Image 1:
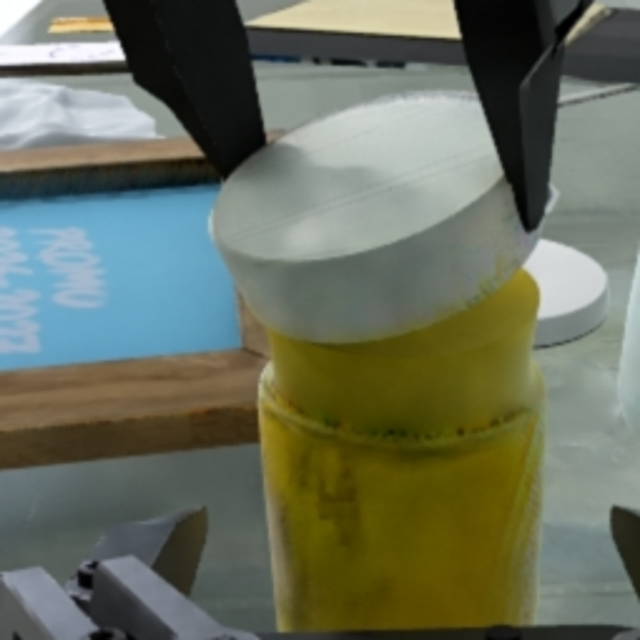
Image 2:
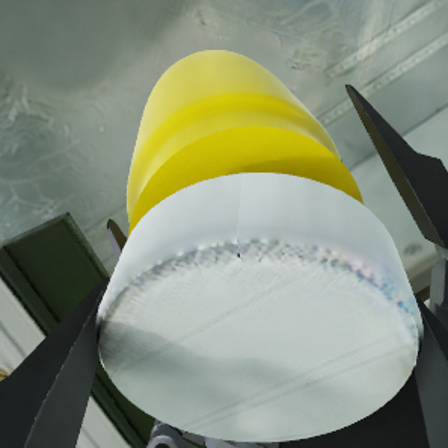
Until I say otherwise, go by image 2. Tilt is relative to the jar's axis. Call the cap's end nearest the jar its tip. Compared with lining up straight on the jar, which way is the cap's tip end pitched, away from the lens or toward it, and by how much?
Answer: Toward the lens, 12°
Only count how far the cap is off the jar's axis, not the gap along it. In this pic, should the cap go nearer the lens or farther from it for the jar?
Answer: Nearer
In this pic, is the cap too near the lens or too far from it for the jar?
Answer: Too far
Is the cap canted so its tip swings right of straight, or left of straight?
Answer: Right
